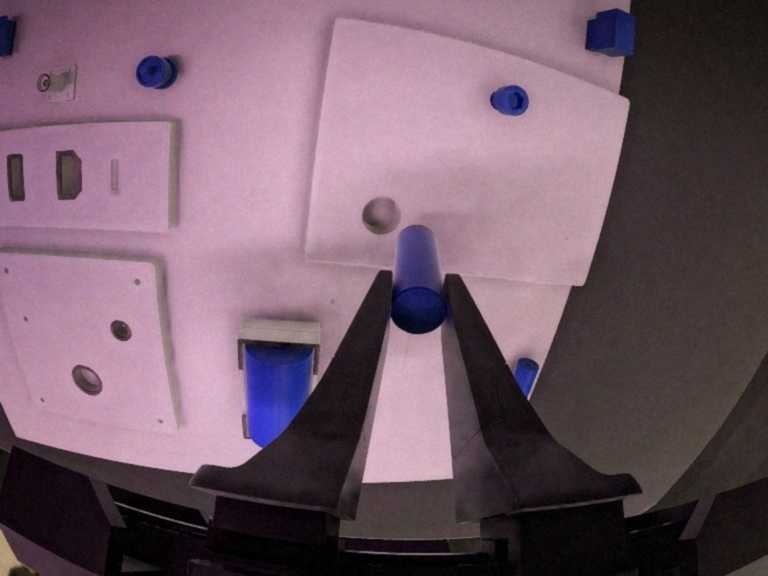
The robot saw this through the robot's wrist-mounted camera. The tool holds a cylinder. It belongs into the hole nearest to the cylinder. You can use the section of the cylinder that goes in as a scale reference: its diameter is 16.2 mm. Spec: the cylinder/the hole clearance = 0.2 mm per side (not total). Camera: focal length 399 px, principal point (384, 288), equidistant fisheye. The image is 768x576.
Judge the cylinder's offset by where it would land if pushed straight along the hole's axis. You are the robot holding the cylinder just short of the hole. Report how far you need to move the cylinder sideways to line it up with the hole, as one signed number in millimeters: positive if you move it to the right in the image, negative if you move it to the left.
-10.8 mm
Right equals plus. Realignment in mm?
-10.8 mm
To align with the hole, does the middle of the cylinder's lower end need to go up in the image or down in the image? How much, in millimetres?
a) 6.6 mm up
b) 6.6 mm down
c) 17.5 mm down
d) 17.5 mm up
a
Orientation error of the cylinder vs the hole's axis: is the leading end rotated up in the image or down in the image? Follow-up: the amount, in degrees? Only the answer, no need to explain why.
5° up
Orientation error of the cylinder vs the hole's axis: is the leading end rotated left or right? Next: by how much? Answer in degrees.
13° right
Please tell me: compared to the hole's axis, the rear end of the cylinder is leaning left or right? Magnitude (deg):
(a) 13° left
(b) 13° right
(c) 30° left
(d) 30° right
a
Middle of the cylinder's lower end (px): (416, 243)
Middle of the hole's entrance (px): (381, 215)
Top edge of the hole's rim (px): (381, 196)
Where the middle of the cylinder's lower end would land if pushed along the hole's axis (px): (406, 229)
